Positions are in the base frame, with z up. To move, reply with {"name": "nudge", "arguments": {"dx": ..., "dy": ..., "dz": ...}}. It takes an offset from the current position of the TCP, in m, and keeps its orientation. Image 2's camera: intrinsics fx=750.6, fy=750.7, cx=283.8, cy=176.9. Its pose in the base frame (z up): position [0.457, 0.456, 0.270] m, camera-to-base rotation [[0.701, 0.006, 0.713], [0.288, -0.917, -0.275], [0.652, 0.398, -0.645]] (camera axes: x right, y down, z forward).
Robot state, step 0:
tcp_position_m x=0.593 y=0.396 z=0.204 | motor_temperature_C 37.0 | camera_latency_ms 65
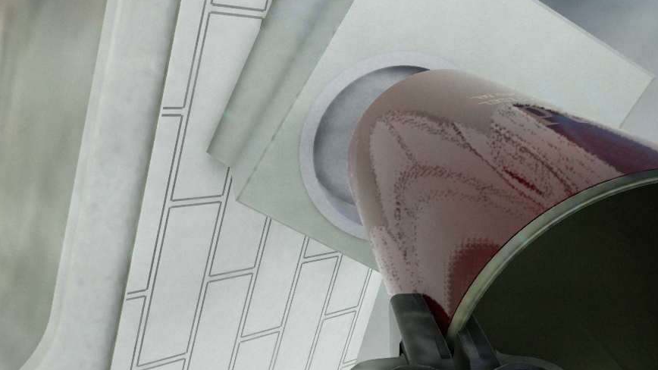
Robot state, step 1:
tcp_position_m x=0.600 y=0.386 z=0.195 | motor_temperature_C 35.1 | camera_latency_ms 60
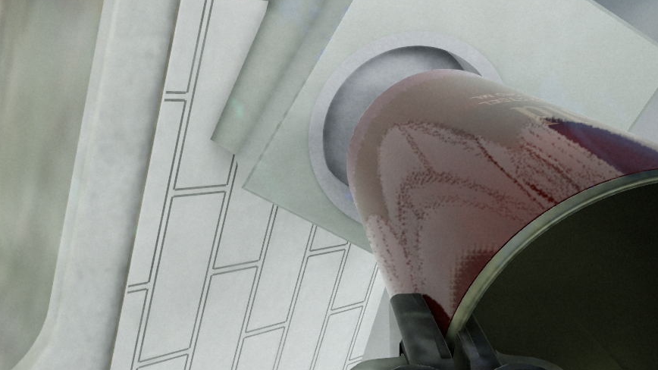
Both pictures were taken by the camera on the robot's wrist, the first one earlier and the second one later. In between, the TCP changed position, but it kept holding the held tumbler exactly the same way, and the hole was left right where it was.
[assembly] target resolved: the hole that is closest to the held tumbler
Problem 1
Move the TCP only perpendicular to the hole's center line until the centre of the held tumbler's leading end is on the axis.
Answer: {"name": "nudge", "arguments": {"dx": -0.003, "dy": 0.001, "dz": -0.002}}
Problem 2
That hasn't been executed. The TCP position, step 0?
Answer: x=0.593 y=0.396 z=0.204
